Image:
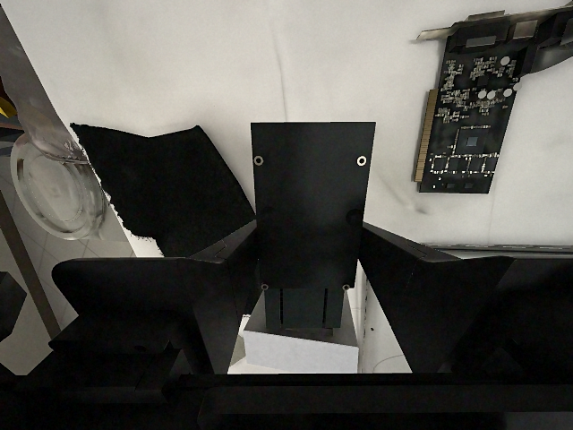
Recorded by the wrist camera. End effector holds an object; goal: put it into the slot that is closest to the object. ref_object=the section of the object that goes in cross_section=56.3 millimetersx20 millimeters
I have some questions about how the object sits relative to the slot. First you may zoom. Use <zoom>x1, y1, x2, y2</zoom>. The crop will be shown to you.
<zoom>150, 90, 490, 430</zoom>
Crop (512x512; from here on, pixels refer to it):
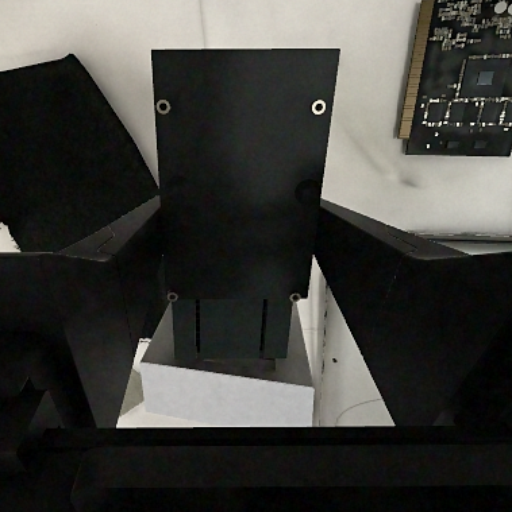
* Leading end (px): (228, 341)
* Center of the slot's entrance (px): (225, 346)
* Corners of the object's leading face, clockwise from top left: (178, 327), (276, 326), (286, 358), (174, 359)
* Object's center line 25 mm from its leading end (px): (229, 303)
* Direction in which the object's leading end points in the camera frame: [0.01, 0.95, 0.30]
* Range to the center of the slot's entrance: 18.1 cm

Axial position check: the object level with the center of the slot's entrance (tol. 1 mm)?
No
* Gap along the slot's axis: 12.5 mm
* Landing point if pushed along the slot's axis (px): (229, 360)

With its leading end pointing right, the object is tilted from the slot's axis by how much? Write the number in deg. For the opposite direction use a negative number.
-2.3

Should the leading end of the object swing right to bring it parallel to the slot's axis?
Yes

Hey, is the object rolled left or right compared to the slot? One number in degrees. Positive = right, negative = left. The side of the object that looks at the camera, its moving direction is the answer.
11.6

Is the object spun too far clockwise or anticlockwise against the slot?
anticlockwise

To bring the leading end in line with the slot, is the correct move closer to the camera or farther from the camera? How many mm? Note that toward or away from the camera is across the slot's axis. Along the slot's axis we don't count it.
9.7 mm farther

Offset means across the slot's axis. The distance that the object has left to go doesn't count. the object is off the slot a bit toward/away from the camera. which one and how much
toward, 9.7 mm

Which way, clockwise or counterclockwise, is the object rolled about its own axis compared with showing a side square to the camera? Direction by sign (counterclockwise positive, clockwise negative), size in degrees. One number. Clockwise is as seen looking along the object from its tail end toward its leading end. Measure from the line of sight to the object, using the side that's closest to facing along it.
6.5

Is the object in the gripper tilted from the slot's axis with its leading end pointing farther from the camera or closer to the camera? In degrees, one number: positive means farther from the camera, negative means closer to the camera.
3.7

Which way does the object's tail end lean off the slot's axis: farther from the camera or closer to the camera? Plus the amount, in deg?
3.7° closer
